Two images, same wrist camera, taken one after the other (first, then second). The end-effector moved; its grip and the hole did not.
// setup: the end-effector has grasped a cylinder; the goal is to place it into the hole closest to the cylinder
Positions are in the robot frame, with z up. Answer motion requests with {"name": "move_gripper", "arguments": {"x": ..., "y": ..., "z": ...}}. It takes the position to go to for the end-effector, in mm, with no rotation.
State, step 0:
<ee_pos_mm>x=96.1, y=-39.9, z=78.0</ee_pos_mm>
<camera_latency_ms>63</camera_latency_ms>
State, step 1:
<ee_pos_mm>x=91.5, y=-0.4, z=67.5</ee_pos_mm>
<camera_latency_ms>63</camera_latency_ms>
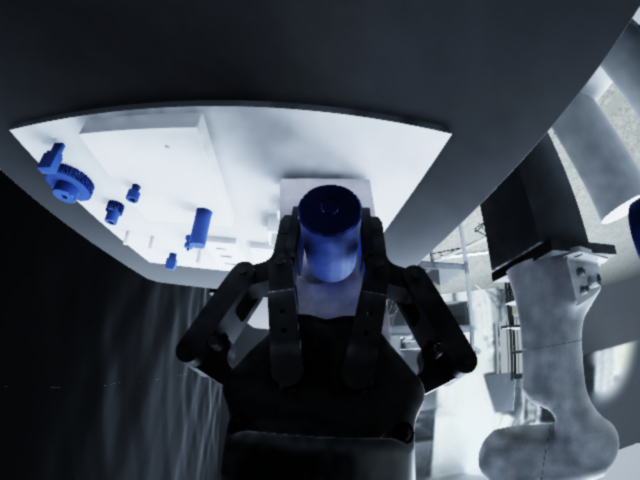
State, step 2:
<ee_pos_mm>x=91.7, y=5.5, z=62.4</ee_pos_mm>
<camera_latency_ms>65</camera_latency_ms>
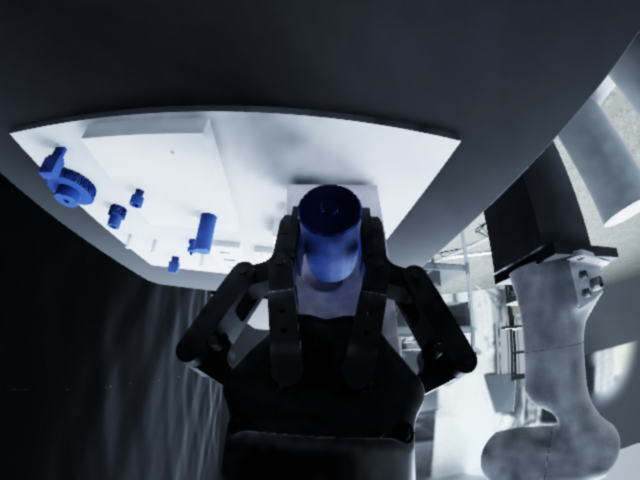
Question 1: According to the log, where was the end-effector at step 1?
x=91.5, y=-0.4, z=67.5
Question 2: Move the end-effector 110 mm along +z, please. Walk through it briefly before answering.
Now at x=91.7, y=5.5, z=62.4
Move by x=0.0, y=0.0, z=110.0
x: 91.7 + 0.0 = 91.7
y: 5.5 + 0.0 = 5.5
z: 62.4 + 110.0 = 172.4
Final answer: {"name": "move_gripper", "arguments": {"x": 91.7, "y": 5.5, "z": 172.4}}
